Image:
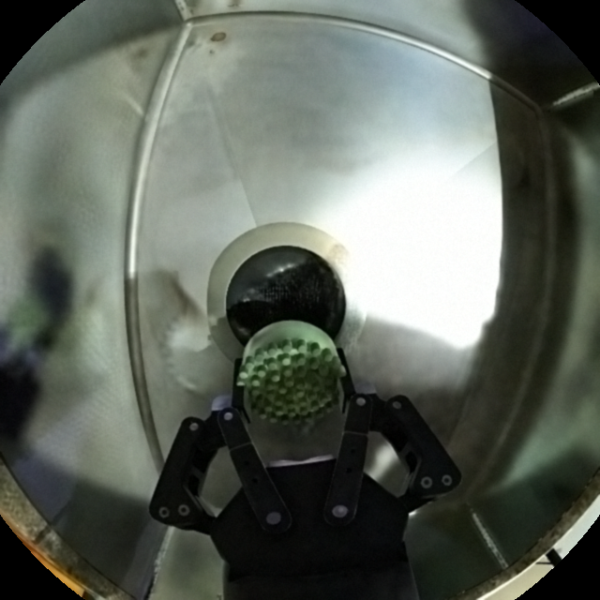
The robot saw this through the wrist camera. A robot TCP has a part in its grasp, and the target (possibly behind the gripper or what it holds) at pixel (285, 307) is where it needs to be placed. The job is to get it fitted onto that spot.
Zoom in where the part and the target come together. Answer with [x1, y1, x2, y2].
[140, 130, 510, 500]
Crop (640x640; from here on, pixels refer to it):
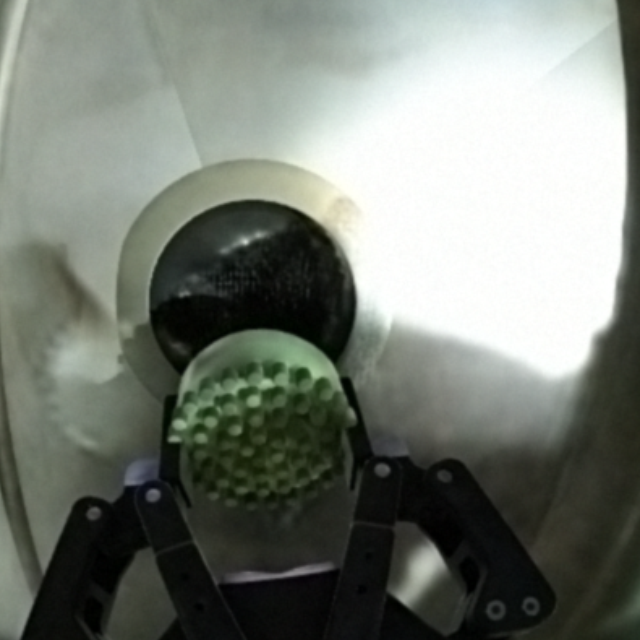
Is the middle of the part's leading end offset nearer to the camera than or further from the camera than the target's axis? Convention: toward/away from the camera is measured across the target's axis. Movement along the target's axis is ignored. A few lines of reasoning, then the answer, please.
Leading end at (260, 394), target at (251, 306)
Gap along the axis ≈ 11.3 mm
Pushed straight on, it lands at (259, 383)
Its miss has a component of 76.6 px further from the camera
Scale that way ≈ 2.37 px/mm
Offset = 76.6 / 2.37 = 32.3 mm
Answer: Further
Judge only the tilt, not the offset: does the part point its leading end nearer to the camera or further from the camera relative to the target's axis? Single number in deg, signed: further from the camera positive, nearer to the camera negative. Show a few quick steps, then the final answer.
If it were straight, the part would be seen about 23° from end-on
It's seen about 37° from end-on
Its rear end leans 37 - 23 = 14° further from the camera, so its leading end points nearer to the camera
Answer: -14
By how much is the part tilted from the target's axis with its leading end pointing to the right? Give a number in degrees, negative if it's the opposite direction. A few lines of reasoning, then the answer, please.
Leading end at (260, 394)
30 mm back along its center line: (263, 447)
If it were straight, that would be at (260, 429)
The difference has a component of 3.6 px to the right
At about 3.02 px/mm, that's 3.6 / 3.02 = 1.2 mm
Its rear end leans asin(1.2 / 30) = 2° that way, so its leading end points to the left
Answer: -2
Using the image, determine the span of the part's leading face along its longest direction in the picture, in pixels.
151 px
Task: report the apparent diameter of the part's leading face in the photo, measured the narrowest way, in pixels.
120 px
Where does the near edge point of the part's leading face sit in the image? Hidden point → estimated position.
(262, 327)
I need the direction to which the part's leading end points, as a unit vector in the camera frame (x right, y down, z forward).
[-0.07, -0.41, 0.91]
